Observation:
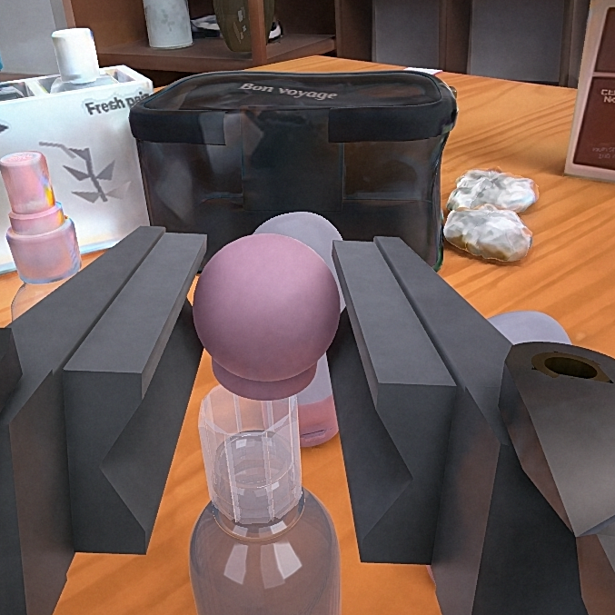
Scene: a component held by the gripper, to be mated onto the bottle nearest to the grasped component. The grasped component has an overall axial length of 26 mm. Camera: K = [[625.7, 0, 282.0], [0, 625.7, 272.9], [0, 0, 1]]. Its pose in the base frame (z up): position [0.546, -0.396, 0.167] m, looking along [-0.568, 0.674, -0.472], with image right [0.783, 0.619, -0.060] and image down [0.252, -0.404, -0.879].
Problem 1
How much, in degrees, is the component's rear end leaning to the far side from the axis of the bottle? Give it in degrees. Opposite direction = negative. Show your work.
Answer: Bottom at [264, 364]
20 mm back along its center line: [268, 273]
If it were straight, that would be at [255, 268]
The difference has a component of 5.2 px to the near side
At about 2.78 px/mm, that's 5.2 / 2.78 = 1.9 mm
Its rear end leans asin(1.9 / 20) = 5° that way, so its bottom points to the far side
So: -5
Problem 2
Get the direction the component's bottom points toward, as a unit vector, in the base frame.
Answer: [-0.14, 0.00, -0.99]
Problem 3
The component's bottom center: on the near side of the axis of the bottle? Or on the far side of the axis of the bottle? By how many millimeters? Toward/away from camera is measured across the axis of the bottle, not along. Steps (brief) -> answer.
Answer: Bottom at [264, 364], bottle at [247, 403]
Gap along the axis ≈ 4.9 mm
Pushed straight on, it lands at [266, 385]
Its miss has a component of 16.4 px to the far side
Scale that way ≈ 3.47 px/mm
Offset = 16.4 / 3.47 = 4.7 mm
So: 4.7 mm to the far side
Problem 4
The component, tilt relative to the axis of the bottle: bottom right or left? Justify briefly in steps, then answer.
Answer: Bottom at [264, 364]
20 mm back along its center line: [268, 273]
If it were straight, that would be at [255, 268]
The difference has a component of 11.7 px right
At about 5.97 px/mm, that's 11.7 / 5.97 = 2.0 mm
Its rear end leans asin(2.0 / 20) = 6° that way, so its bottom points left
So: Left
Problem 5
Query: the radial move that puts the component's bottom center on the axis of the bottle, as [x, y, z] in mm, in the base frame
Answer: [0.6, -6.0, 0.0]
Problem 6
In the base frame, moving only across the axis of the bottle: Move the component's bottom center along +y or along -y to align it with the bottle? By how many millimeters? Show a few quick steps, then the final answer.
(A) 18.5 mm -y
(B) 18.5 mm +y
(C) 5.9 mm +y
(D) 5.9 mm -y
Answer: Move right ≈ -3.7 mm, along [0.72, 0.69, 0.00]
Move to the far side ≈ -4.7 mm, along [-0.69, 0.72, 0.00]
y: -3.7 × 0.69 + -4.7 × 0.72 = -5.9 mm
So: D
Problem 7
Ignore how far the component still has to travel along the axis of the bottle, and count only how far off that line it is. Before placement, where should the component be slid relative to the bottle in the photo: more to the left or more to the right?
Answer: It should be slid more to the left.
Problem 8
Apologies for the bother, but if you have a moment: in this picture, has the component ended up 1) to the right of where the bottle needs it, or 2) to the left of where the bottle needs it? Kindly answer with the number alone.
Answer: 1
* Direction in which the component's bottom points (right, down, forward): [-0.05, 0.84, 0.54]
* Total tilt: 8 deg
